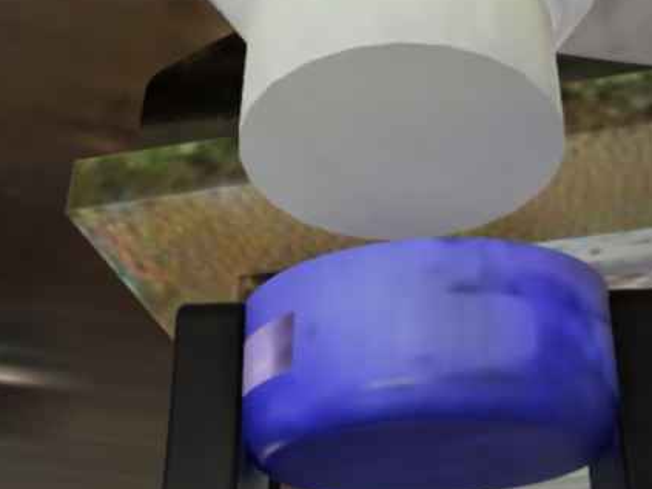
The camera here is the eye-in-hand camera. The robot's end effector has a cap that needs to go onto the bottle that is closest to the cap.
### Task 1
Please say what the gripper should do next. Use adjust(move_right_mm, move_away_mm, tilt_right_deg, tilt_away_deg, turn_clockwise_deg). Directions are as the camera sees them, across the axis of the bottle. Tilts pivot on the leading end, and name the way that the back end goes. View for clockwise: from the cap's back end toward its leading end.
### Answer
adjust(-2.1, -8.4, -1, -8, 0)

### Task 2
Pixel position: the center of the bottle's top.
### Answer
(403, 154)

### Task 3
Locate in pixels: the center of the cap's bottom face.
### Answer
(426, 307)

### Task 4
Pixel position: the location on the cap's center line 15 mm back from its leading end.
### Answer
(433, 441)

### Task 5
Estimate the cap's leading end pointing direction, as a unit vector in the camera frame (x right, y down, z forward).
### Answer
[-0.05, -0.89, 0.45]

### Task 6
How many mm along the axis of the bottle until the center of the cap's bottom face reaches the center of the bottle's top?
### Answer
15.0 mm

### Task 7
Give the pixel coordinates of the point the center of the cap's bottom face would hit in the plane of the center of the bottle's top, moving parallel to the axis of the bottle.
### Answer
(422, 196)
